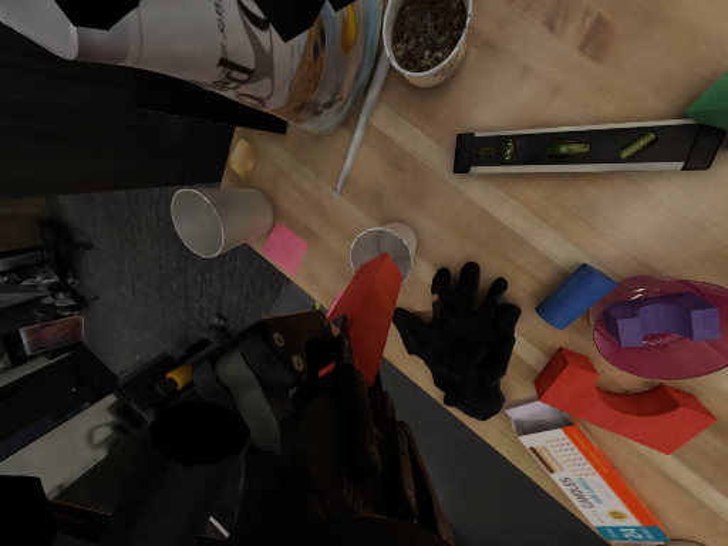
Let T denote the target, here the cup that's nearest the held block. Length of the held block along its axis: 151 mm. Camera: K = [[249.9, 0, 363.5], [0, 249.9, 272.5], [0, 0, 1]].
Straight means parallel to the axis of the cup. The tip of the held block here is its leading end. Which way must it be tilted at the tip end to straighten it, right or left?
right
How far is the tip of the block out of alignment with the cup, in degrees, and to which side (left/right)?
7 degrees, left
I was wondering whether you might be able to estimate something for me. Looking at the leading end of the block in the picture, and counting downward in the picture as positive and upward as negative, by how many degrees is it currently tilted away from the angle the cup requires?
-4°
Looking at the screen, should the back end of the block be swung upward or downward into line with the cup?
upward
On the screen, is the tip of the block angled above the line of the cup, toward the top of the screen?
Yes
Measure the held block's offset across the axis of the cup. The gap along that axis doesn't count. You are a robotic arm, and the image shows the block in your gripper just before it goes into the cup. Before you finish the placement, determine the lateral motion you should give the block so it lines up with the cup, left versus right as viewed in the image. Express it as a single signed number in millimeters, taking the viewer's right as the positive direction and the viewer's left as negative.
-8 mm
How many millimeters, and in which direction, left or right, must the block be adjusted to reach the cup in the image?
8 mm, left
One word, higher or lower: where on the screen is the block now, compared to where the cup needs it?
lower
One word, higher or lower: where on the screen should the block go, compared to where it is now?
higher
